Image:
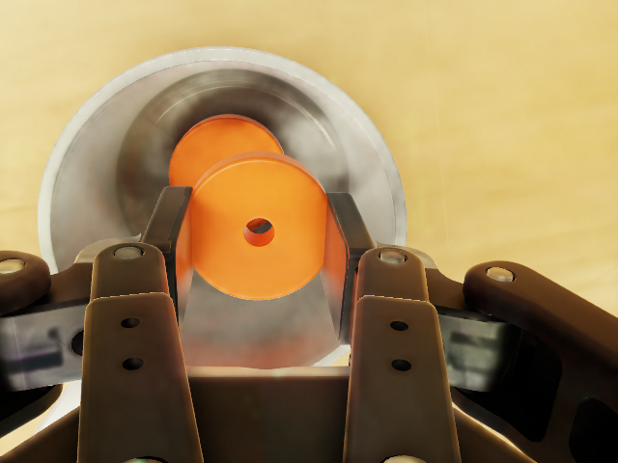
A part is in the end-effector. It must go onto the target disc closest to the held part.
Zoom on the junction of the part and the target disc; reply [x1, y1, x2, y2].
[100, 40, 400, 340]
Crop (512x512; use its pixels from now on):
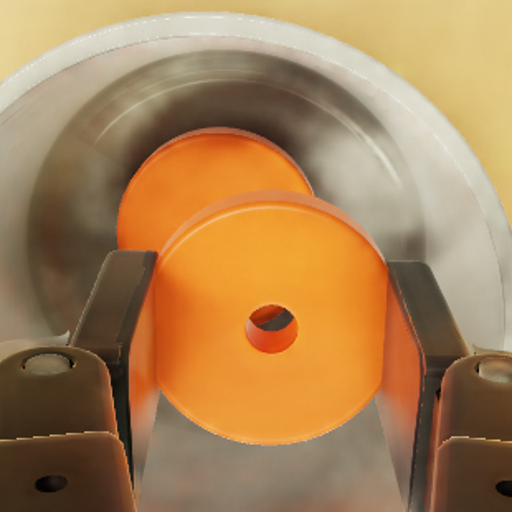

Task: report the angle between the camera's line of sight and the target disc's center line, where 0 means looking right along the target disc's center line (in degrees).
13 degrees

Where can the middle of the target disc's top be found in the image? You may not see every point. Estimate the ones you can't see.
[219, 236]

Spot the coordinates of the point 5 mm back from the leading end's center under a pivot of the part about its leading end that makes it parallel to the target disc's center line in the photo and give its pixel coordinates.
[271, 318]

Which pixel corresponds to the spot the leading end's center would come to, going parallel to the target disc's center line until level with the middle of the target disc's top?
[272, 255]

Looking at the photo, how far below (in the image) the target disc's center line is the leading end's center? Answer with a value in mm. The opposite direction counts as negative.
3.7

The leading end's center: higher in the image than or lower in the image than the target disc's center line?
lower

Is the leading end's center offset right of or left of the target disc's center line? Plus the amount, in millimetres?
right, 9.2 mm

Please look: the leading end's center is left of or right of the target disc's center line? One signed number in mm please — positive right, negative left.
9.2

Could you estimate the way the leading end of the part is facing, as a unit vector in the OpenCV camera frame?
[-0.08, -0.31, 0.95]

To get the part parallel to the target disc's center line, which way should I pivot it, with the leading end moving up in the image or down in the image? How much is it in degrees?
down, 1 degree

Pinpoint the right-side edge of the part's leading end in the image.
[393, 305]

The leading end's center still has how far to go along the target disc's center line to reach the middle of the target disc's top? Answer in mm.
Can't tell exactly when looking along the axis: about 24 to 44 mm. A look from the side would help.

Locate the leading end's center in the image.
[271, 308]

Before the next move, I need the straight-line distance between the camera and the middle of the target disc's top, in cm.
18.8 cm

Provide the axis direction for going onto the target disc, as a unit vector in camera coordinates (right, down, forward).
[-0.07, -0.31, 0.95]
